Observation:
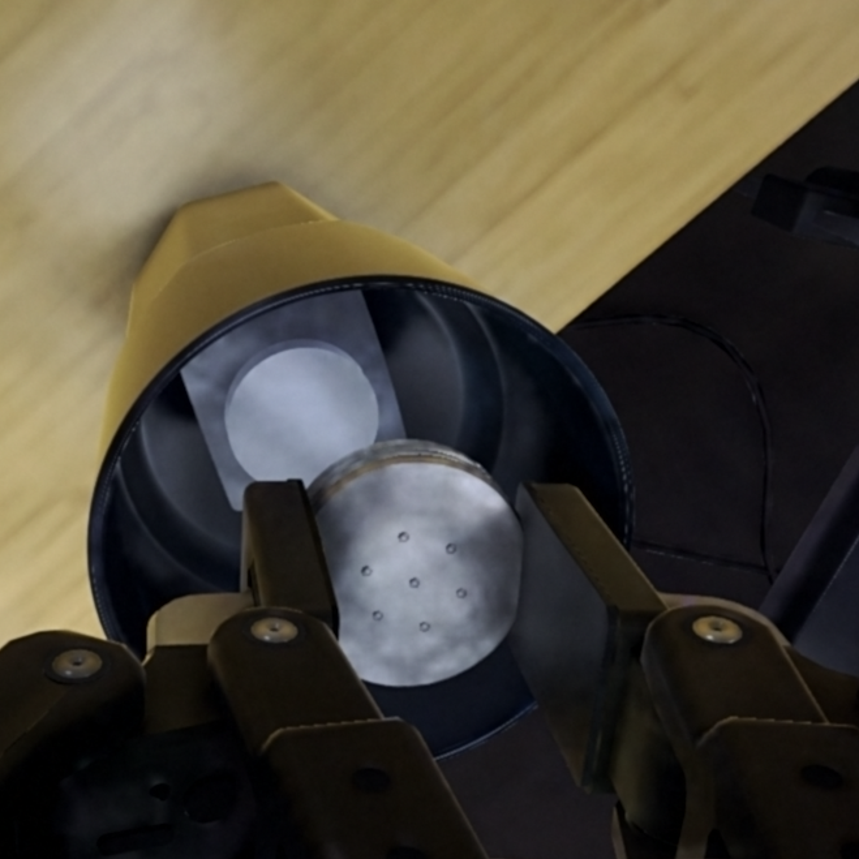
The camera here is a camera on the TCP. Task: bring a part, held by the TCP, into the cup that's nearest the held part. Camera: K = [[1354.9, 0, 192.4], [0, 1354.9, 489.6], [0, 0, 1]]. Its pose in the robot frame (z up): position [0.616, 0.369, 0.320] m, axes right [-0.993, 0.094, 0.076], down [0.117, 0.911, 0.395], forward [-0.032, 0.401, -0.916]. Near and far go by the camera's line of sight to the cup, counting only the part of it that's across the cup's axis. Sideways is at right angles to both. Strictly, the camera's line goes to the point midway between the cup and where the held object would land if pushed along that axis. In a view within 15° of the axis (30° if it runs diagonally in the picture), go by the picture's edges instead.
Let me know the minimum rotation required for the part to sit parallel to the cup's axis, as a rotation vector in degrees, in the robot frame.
[-6, -2, 0]

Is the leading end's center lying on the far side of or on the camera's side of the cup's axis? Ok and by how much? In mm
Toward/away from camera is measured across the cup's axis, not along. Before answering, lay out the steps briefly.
Leading end at [399, 552], cup at [364, 547]
Gap along the axis ≈ 11.8 mm
Pushed straight in, it lands at [380, 515]
Its miss has a component of 22.8 px towards the camera
Scale that way ≈ 6.42 px/mm
Offset = 22.8 / 6.42 = 3.6 mm
Answer: Camera's side, 3.6 mm

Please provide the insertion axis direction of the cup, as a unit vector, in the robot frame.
[0.00, 0.00, -1.00]

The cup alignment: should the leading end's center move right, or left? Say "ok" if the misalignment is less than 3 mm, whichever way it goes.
Left

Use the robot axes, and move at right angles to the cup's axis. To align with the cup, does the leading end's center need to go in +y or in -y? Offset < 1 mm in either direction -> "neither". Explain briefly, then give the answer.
Move right ≈ -3.9 mm, along [-0.94, -0.34, 0.00]
Move away from the camera ≈ 3.6 mm, along [-0.34, 0.94, 0.00]
y: -3.9 × -0.34 + 3.6 × 0.94 = 4.7 mm
Answer: +y

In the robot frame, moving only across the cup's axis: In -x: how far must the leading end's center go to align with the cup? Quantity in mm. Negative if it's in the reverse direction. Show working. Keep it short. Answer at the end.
Move right ≈ -3.9 mm, along [-0.94, -0.34, 0.00]
Move away from the camera ≈ 3.6 mm, along [-0.34, 0.94, 0.00]
x: -3.9 × -0.94 + 3.6 × -0.34 = 2.4 mm
Answer: -2.4

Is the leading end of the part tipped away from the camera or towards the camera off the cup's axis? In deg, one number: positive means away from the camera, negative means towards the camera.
+6

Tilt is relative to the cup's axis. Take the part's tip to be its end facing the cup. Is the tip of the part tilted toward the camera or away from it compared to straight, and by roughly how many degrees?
Away from the camera, 6°
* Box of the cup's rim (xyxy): [100, 289, 621, 768]
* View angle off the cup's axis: 28 deg
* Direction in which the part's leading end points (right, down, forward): [-0.04, -0.30, 0.95]
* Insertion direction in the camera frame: [-0.08, -0.39, 0.92]
